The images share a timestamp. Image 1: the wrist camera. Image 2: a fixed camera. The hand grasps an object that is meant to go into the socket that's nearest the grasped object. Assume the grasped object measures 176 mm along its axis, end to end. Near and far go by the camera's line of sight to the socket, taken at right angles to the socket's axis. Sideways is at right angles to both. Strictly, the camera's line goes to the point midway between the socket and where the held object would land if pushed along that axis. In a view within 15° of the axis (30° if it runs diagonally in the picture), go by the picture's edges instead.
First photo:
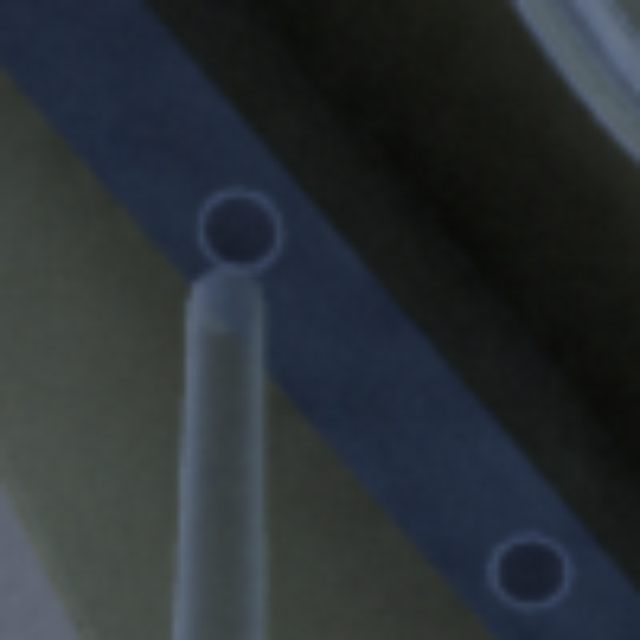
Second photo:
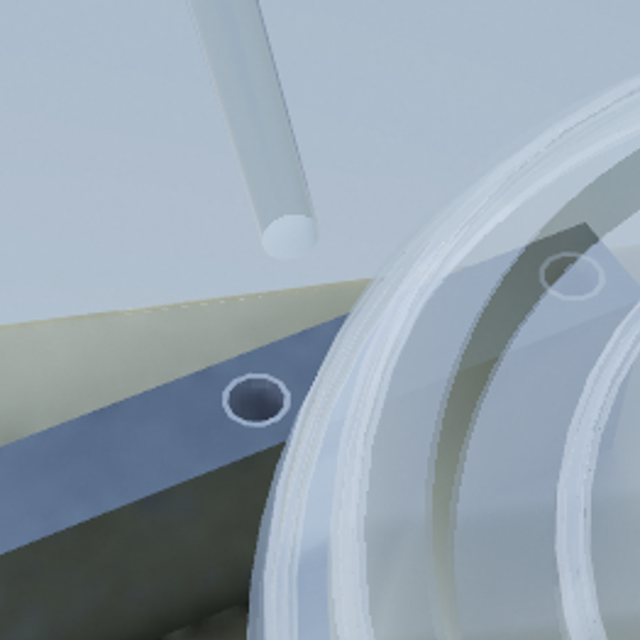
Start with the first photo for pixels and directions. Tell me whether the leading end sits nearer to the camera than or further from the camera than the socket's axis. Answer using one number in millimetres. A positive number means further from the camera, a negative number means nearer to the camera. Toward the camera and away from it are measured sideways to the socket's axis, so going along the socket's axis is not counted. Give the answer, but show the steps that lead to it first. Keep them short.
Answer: The first photo: leading end at [226, 301], socket at [240, 231]
The second photo: leading end at [290, 236], socket at [256, 399]
Let g be the gap along the axis, d the offset away from the first photo's camera, and s the offset to the right in the first photo
s ≈ 1.3 mm
In the first photo it looks 5.4 mm out along the axis: 0.33 g + 0.94 d - 0.01 s = 5.4
In the second photo it looks 16.5 mm out along the axis: 0.62 g + 0.47 d - 0.62 s = 16.5
Solving: g = 32.1 mm, d = -5.5 mm
So: -5.5
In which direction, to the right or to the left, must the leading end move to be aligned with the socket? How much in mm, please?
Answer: 1.3 mm left
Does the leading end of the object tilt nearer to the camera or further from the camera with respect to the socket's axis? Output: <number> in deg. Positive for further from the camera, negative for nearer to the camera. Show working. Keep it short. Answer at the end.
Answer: Leading end at [226, 301]
30 mm back along its center line: [222, 506]
If it were straight, that would be at [166, 442]
The difference has a component of 39.6 px further from the camera
At about 12.96 px/mm, that's 39.6 / 12.96 = 3.1 mm
Its back end leans asin(3.1 / 30) = 6° that way, so its leading end points nearer to the camera
So: -6
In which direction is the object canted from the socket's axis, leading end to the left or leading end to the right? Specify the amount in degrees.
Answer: 11 deg left
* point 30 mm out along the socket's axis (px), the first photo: [190, 344]
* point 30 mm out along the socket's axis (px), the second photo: [255, 220]
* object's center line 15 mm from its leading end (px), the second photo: [262, 139]
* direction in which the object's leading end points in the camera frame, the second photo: [0.23, 0.53, 0.82]
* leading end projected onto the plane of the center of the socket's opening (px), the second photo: [286, 428]
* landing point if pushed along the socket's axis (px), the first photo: [276, 184]
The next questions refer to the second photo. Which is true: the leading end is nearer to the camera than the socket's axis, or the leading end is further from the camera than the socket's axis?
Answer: nearer
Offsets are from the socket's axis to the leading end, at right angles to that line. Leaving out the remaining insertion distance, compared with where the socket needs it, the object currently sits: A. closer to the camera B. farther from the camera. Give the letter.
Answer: A
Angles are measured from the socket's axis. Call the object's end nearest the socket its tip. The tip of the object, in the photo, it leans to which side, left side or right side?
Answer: right
